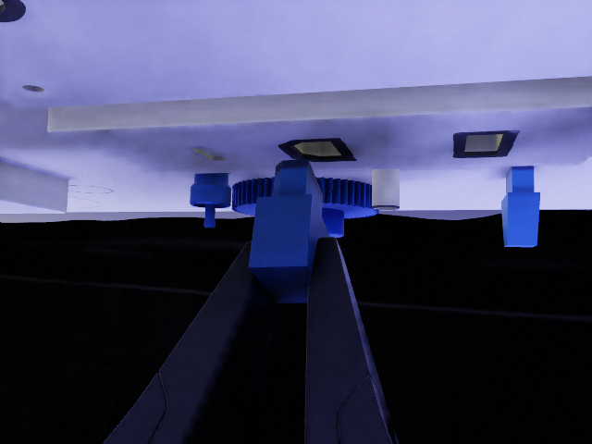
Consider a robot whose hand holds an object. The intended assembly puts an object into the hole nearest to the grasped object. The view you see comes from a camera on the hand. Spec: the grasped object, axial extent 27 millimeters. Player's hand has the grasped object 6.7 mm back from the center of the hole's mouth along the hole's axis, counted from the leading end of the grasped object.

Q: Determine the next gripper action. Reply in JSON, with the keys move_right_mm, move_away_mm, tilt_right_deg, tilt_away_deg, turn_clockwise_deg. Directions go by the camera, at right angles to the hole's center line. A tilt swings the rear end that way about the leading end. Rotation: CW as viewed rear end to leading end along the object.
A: {"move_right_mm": 4.0, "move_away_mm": 0.1, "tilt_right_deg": 3, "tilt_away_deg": 22, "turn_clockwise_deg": 0}
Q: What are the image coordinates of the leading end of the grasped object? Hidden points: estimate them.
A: (299, 179)
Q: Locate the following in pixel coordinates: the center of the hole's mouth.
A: (317, 151)
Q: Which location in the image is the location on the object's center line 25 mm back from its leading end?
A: (290, 279)
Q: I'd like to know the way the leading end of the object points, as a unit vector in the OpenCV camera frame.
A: [0.07, -0.89, 0.46]
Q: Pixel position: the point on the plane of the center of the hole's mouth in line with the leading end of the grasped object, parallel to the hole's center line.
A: (300, 151)
